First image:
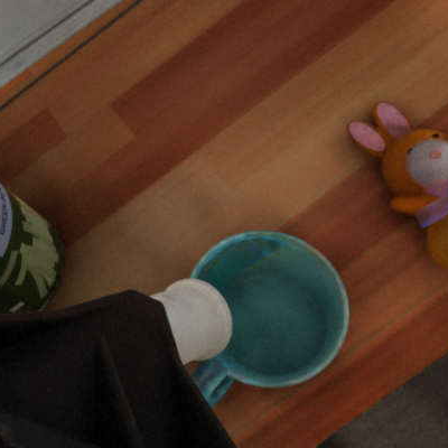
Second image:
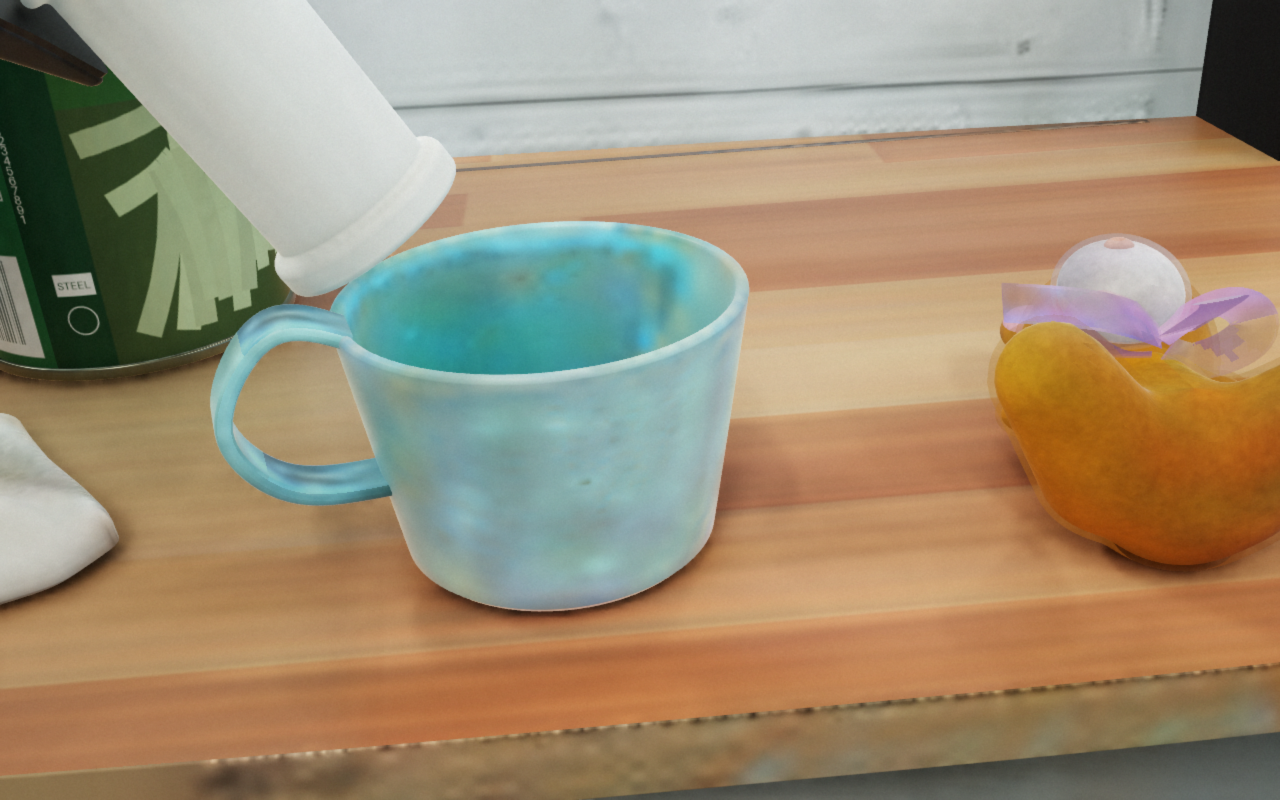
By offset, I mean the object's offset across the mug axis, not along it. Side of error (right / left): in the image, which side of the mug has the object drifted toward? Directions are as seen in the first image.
Left
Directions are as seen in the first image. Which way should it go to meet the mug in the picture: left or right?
Right
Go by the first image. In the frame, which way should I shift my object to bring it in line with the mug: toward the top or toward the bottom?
top
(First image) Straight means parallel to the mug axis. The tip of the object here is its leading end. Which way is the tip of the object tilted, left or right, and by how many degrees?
Right, 23 degrees
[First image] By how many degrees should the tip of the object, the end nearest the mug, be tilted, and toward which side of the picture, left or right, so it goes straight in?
23° to the left
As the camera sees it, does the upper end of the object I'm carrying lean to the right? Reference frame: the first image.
No
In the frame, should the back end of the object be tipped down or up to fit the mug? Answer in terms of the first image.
up
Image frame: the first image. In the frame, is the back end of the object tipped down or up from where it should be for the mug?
down
